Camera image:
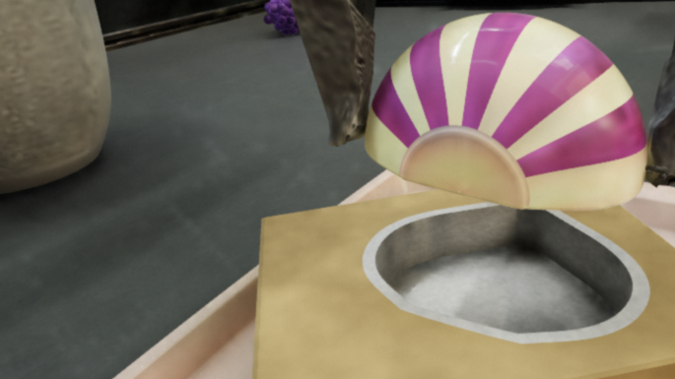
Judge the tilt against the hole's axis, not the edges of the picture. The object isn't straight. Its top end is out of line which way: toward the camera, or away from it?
away
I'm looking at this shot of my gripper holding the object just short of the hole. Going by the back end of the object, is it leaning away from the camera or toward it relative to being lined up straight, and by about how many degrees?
Away from the camera, 2°
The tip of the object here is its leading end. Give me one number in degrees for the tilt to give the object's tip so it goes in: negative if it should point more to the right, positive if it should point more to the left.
-7°
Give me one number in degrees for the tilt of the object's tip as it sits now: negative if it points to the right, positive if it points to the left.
+7°
